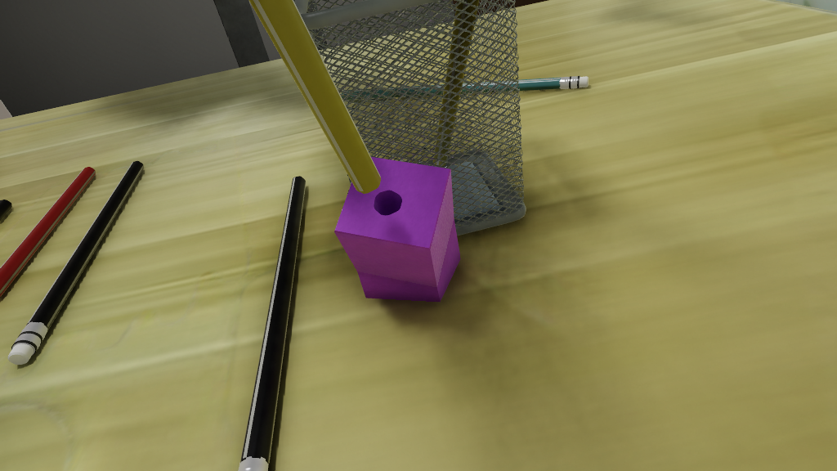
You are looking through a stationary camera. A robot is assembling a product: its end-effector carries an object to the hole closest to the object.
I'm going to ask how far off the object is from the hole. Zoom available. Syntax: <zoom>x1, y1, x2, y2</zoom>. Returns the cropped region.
<zoom>270, 100, 420, 250</zoom>
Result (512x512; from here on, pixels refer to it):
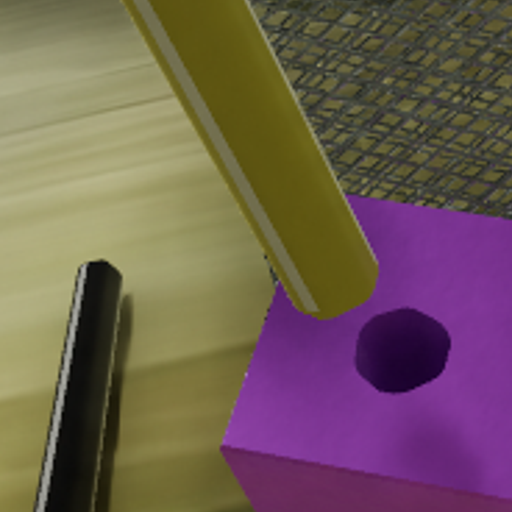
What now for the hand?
Swing the object's tail end 7 degrees to the right and 16 degrees toward the viewer, pivoting on its leading end. Shift the object 3 mm to the right and 1 mm away from the viewer. Then slide it straight in.
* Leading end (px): (336, 285)
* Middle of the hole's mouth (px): (401, 350)
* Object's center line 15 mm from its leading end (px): (263, 148)
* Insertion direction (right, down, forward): [0.10, 0.43, 0.90]
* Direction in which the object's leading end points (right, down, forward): [0.28, 0.60, 0.75]
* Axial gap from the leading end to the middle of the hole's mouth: 14 mm
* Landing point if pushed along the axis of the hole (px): (366, 367)
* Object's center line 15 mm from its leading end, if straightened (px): (297, 177)
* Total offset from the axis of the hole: 4 mm
